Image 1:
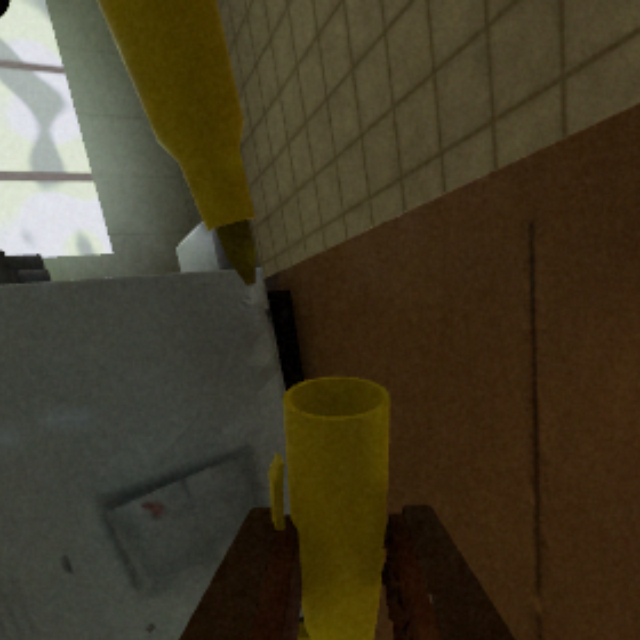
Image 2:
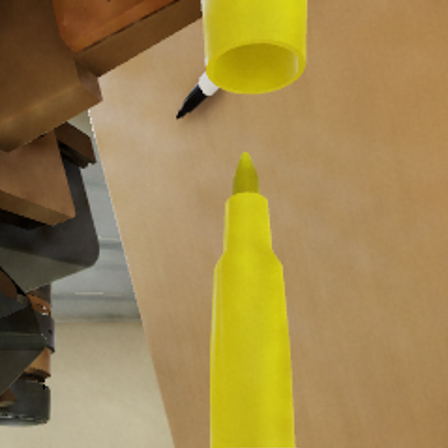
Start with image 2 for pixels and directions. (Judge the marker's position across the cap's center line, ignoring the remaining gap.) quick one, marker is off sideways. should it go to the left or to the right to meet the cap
to the right

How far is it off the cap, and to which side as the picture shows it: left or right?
2 mm to the left

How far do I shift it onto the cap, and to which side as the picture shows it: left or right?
2 mm to the right

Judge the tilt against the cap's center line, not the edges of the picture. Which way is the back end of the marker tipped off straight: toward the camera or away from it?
The back end is tipped toward the camera.

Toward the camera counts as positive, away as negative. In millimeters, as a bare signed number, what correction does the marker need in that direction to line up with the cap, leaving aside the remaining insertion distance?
-9

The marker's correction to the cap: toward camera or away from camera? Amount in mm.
Away from camera, 9 mm.
